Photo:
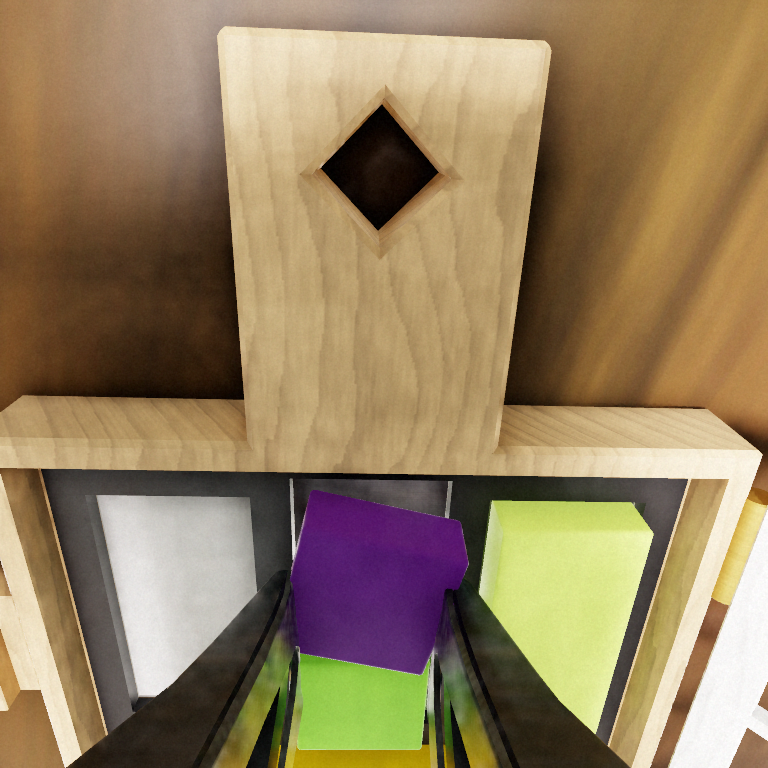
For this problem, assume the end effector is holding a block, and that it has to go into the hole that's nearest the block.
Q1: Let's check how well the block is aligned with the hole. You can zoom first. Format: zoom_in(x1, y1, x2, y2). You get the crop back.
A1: zoom_in(260, 410, 540, 690)
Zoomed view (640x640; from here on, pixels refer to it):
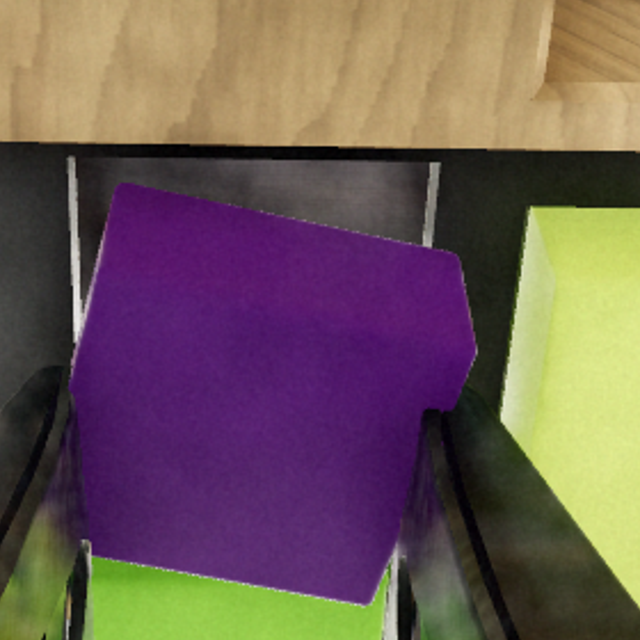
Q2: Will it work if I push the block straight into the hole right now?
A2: No. Twist the block 13° anticlockwise, as seen from its rear end. Then guide it straight in.
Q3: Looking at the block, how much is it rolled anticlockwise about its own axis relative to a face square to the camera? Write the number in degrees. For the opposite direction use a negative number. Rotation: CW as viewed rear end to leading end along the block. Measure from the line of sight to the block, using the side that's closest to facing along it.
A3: -12
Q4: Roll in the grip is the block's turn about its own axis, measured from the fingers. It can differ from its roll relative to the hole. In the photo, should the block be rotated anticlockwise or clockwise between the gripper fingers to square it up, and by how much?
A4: It should be rotated 12° anticlockwise between the fingers.
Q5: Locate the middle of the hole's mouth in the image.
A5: (250, 307)
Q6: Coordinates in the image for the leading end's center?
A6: (249, 347)
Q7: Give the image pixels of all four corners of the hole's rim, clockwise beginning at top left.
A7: (65, 155), (441, 160), (413, 442), (77, 440)
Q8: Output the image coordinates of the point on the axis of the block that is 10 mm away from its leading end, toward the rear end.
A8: (245, 442)
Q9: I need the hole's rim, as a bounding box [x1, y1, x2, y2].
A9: [65, 155, 441, 442]
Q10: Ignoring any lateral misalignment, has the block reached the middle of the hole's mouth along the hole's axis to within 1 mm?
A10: no
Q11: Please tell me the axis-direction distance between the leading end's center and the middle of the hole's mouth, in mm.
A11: 5 mm
